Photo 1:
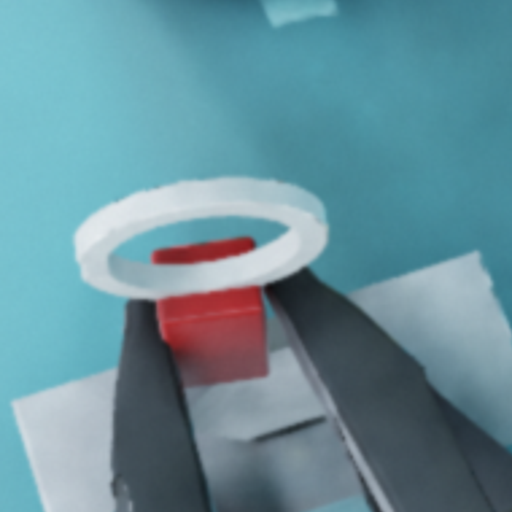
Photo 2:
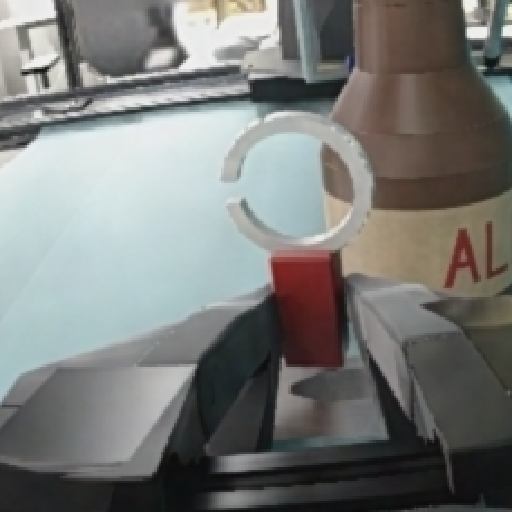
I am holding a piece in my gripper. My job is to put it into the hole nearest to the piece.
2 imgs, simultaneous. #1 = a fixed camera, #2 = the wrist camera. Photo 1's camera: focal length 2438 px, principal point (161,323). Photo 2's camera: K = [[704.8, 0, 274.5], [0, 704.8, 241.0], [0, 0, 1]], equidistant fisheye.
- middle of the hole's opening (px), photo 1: (290,389)
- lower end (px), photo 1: (218,348)
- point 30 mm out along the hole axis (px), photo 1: (284,313)
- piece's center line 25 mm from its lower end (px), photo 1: (208,287)
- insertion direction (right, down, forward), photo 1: [0.07, 0.35, 0.93]
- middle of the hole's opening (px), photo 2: (354,383)
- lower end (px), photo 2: (317,356)
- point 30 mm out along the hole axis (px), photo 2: (343,263)
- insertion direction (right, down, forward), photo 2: [0.12, 0.91, 0.40]
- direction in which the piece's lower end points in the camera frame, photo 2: [0.13, 0.90, 0.42]
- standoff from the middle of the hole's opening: 3 mm
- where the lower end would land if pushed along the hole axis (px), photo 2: (319,366)
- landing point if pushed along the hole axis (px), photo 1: (219,355)
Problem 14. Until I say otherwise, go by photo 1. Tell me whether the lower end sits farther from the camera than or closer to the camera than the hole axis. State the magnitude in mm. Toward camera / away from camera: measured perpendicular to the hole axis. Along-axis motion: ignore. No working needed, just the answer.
6 mm farther
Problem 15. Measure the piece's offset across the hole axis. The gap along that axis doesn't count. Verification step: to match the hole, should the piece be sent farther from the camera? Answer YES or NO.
NO
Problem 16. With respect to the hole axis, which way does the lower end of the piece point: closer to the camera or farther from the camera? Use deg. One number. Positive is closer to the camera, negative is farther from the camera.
-1.5
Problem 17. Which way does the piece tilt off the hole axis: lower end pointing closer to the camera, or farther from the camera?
farther
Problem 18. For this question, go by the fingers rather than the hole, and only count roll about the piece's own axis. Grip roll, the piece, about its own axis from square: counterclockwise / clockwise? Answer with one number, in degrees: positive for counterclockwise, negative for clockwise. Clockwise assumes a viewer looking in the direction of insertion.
-12.1
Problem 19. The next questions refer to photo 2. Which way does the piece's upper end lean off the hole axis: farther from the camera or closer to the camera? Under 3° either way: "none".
none
